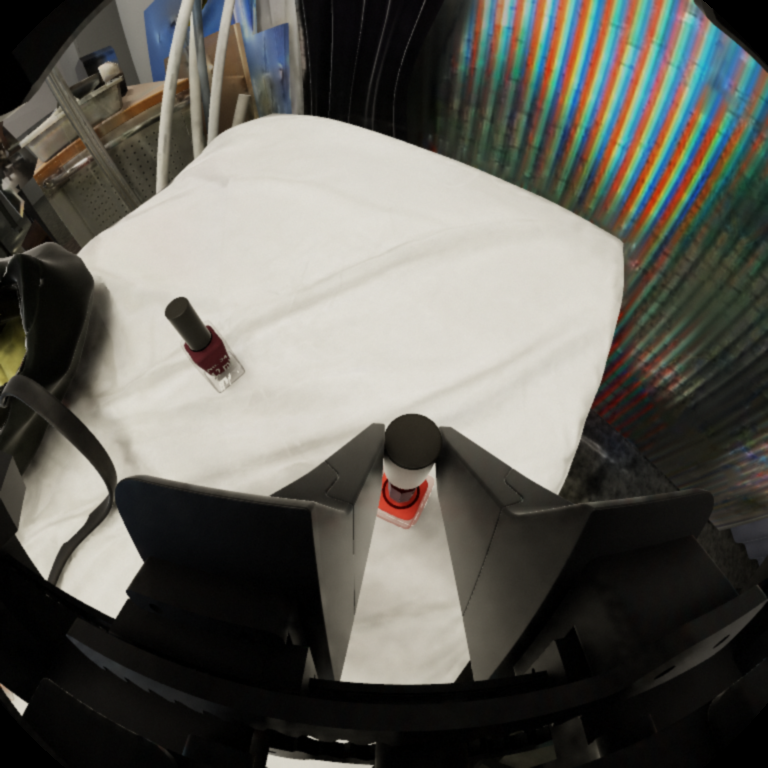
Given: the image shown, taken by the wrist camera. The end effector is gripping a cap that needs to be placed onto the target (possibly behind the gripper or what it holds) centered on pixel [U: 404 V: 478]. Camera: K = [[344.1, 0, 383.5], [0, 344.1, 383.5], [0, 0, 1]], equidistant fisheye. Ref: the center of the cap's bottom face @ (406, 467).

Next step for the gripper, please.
Shift the cap 2 mm toward the bottom of the picture. Then push it straight on.

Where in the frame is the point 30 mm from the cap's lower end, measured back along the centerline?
(412, 445)

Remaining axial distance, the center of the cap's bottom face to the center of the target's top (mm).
Hard to tell from nearly end-on: probably 1 to 16 mm. A look from the side would help.

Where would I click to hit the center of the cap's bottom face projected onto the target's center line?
(405, 473)

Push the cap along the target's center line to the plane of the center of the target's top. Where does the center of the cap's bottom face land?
(405, 472)
